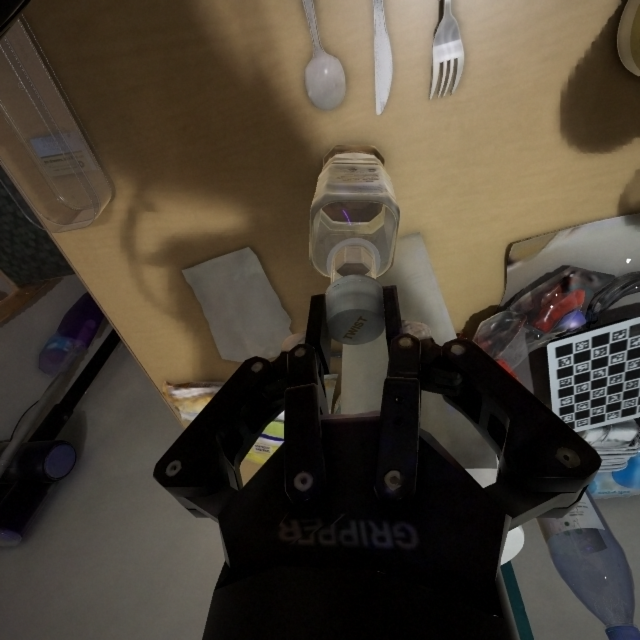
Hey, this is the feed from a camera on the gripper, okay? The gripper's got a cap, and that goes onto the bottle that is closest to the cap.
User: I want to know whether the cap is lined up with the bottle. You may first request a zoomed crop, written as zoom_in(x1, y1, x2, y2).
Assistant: zoom_in(270, 240, 400, 370)
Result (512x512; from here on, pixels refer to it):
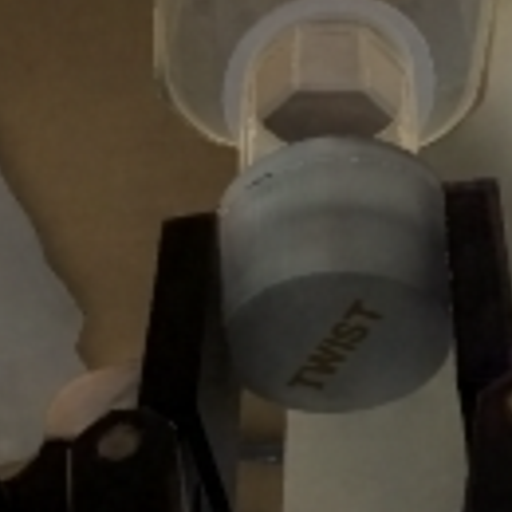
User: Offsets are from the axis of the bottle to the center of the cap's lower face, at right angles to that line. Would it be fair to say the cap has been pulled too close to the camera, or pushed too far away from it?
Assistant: pushed
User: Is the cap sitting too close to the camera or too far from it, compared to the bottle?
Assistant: Too far
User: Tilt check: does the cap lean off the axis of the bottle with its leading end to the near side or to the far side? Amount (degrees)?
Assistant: near side, 14°
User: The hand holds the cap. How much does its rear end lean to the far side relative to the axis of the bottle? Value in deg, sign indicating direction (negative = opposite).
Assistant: 14
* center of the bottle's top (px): (327, 162)
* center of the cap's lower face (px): (332, 221)
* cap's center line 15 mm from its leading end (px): (335, 307)
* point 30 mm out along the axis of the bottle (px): (328, 287)
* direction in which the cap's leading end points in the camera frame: [0.03, -0.77, 0.64]
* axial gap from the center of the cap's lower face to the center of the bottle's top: 12 mm
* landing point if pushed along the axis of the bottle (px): (331, 177)
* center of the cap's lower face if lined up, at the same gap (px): (328, 207)
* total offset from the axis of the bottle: 2 mm
